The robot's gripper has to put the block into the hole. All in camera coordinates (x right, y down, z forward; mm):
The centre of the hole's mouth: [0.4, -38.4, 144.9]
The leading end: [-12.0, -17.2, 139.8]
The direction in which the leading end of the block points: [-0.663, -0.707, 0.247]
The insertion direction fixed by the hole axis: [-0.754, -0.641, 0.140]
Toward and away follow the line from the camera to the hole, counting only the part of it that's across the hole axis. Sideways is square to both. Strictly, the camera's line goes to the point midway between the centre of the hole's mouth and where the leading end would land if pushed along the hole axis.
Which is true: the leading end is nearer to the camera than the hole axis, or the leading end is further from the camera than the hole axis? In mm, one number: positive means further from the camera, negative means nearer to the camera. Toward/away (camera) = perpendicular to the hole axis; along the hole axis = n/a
-7.4

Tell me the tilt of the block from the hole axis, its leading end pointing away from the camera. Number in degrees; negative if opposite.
7

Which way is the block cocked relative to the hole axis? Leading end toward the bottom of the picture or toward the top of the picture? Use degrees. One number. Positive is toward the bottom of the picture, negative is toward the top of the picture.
-5

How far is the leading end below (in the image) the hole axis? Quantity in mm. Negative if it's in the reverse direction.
23.4
